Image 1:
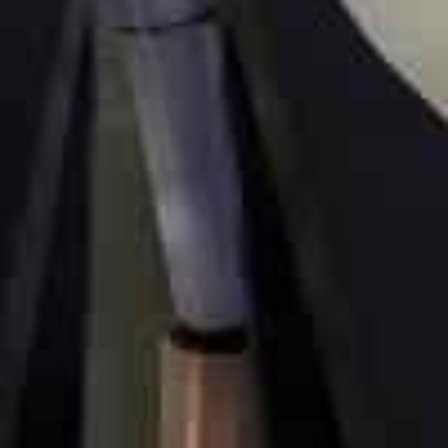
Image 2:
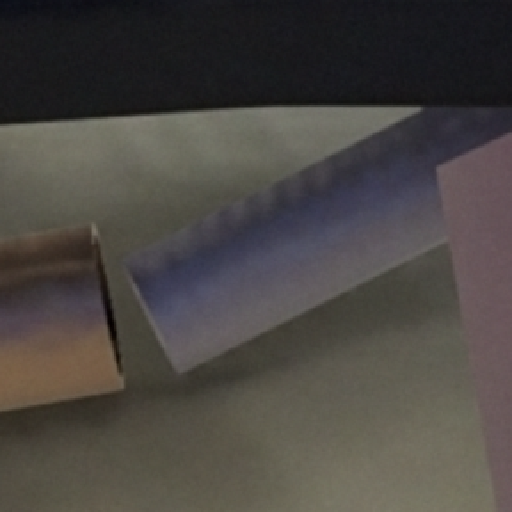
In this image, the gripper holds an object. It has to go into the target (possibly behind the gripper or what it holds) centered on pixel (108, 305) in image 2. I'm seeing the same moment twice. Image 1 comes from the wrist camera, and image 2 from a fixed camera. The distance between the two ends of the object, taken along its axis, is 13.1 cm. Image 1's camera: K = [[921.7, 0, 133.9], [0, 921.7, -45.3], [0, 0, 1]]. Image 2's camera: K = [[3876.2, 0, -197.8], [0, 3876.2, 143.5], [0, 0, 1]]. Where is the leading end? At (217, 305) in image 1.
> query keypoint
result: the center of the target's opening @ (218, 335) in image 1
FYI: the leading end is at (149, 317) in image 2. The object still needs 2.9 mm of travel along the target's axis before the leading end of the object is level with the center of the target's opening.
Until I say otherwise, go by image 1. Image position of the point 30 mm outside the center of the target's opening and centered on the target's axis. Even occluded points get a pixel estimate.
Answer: (224, 83)
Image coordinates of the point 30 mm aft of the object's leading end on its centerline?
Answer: (175, 73)
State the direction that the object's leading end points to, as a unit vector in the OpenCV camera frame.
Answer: [0.18, 0.96, 0.20]
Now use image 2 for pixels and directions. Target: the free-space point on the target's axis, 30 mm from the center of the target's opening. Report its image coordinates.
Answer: (493, 236)
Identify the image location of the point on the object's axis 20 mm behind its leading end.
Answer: (380, 203)
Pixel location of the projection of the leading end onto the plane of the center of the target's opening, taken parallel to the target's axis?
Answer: (112, 323)
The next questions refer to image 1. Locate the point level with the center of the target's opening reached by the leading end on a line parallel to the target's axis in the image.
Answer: (217, 329)
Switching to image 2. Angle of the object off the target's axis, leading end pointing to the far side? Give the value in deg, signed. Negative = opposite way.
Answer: -5
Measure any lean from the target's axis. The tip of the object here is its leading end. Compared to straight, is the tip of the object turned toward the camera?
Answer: Yes
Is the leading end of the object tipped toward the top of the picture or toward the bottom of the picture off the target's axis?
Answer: down
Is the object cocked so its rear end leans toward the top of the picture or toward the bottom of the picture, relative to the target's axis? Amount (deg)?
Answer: up, 16°
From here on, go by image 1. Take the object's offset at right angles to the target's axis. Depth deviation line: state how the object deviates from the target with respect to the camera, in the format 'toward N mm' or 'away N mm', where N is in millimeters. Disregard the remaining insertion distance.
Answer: away 1.6 mm
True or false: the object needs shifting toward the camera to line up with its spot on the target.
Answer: True
